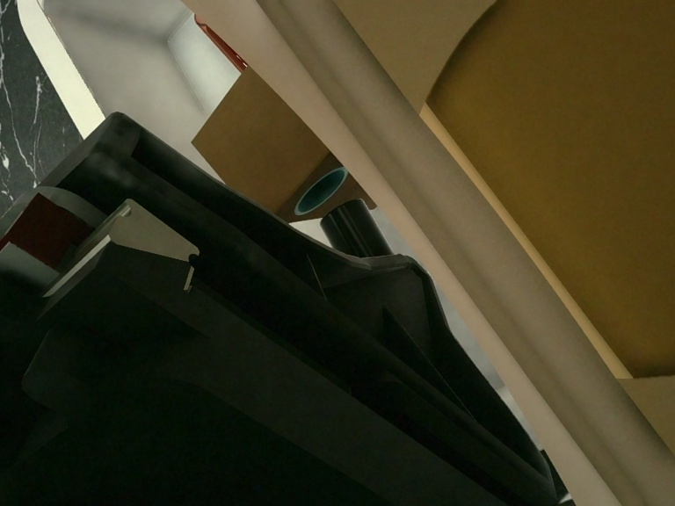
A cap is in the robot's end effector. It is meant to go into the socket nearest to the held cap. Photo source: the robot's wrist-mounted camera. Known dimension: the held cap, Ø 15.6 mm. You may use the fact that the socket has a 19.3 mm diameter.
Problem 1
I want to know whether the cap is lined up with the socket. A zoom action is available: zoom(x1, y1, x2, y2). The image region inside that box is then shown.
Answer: zoom(280, 140, 440, 300)
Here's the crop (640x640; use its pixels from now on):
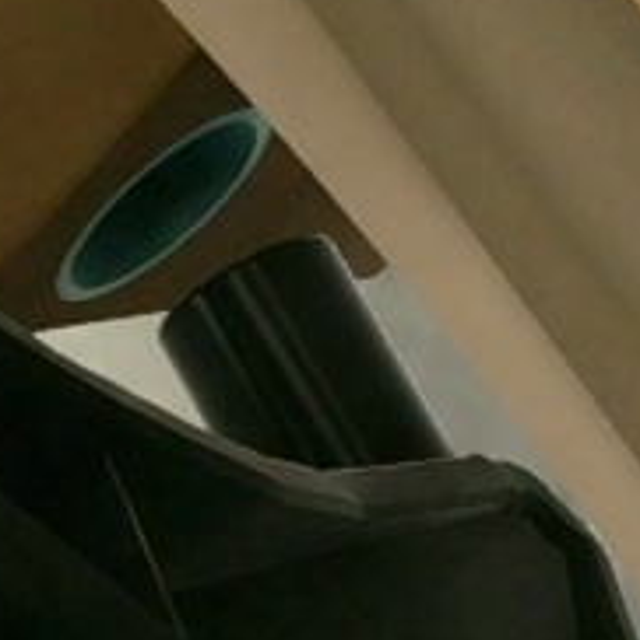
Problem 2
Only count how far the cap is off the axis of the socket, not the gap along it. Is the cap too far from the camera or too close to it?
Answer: Too close to the camera, by 3.3 mm.
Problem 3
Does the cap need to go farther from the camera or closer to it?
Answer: Farther from the camera, by 3.3 mm.
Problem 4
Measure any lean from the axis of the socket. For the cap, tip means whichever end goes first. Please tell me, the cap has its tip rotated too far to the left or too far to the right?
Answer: Too far to the right.
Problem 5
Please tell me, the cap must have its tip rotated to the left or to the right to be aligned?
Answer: To the left.
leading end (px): (242, 286)
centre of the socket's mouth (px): (165, 206)
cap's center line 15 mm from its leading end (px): (336, 451)
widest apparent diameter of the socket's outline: 241 px
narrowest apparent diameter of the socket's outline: 71 px
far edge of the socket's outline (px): (187, 231)
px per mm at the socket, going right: 12.5
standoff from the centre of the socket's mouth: 10.0 mm
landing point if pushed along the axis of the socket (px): (160, 194)
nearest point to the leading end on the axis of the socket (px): (245, 297)
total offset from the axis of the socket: 3.3 mm
